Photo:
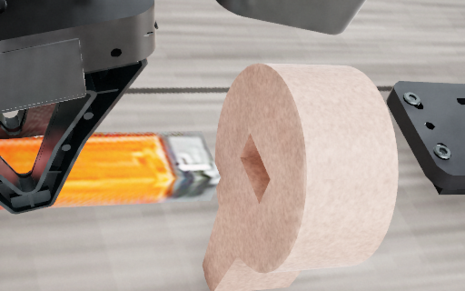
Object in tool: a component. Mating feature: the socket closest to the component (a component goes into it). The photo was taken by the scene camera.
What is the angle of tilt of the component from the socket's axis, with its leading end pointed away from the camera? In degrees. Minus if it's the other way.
1
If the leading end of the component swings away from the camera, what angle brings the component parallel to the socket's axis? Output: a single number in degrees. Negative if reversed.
-1
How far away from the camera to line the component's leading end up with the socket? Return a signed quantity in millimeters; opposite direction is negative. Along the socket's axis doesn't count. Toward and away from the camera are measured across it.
2
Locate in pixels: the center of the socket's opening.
[254, 168]
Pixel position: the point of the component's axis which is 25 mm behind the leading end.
[138, 167]
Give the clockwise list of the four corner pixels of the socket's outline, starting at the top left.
[250, 133], [270, 179], [259, 203], [240, 157]
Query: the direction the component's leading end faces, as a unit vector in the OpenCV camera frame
[0.90, -0.01, 0.43]
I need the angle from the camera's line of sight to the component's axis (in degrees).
66
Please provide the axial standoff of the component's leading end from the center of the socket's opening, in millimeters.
20
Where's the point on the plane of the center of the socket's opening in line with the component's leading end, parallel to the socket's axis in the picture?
[256, 164]
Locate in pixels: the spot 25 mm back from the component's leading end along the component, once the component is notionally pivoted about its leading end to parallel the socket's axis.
[137, 167]
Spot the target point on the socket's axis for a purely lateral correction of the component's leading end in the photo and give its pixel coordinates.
[204, 169]
